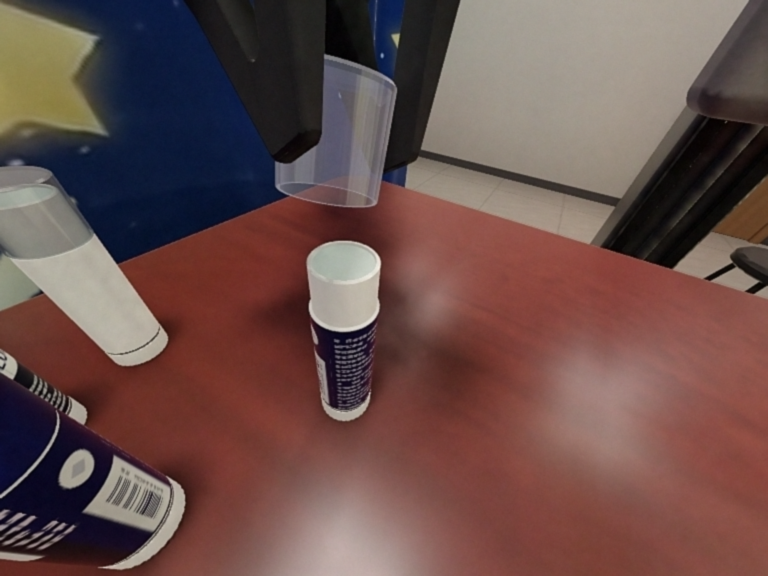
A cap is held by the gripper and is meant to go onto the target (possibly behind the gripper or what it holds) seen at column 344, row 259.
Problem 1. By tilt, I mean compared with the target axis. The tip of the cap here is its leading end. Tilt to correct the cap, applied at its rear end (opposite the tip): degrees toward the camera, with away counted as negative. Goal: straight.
12°
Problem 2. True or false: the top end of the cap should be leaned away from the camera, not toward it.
False
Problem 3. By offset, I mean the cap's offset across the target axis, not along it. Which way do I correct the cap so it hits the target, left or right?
right
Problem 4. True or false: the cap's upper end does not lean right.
false
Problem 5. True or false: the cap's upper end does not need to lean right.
true
